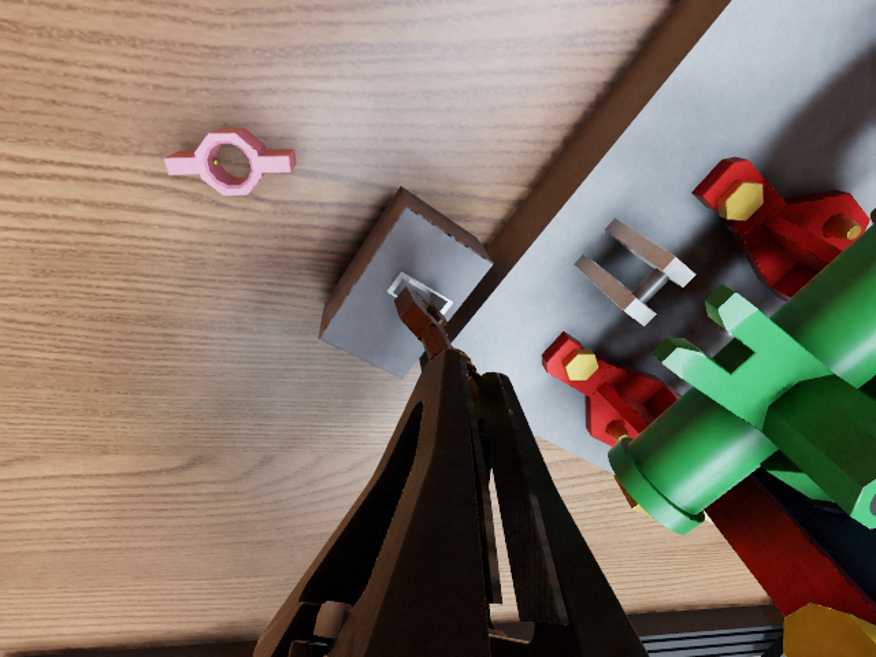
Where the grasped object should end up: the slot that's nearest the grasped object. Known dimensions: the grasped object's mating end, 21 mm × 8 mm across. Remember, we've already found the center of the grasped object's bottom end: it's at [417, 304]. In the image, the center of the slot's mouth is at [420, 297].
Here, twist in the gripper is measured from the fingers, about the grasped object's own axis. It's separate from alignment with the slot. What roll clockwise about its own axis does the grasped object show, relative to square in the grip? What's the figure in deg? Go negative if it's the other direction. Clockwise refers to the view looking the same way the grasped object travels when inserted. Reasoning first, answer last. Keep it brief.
Across its leading end, its midline runs from [411, 311] to [423, 297]
Square in the fingers, that would run from [413, 312] to [421, 296]
So it's rolled about 15° clockwise
So: 15
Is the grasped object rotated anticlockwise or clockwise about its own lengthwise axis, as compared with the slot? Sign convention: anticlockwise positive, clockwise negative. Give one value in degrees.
-8
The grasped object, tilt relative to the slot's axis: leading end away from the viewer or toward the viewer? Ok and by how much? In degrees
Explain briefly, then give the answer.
If it were straight, the grasped object would be seen about 28° from end-on
It's seen about 22° from end-on
Its rear end leans 28 - 22 = 6° toward the viewer, so its leading end points away from the viewer
So: Away, 6 deg
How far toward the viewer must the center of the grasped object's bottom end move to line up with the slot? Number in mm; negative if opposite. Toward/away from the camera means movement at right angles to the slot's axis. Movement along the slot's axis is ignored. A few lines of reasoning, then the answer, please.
Leading end at [417, 304], slot at [420, 297]
Gap along the axis ≈ 1.4 mm
Pushed straight in, it lands at [417, 302]
Its miss has a component of 4.7 px away from the viewer
Scale that way ≈ 2.14 px/mm
Offset = 4.7 / 2.14 = 2.2 mm
So: 2.2
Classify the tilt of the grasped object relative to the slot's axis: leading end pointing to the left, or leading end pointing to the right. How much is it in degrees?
Left, 5 deg
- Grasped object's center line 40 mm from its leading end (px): [437, 345]
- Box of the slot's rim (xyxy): [392, 275, 448, 317]
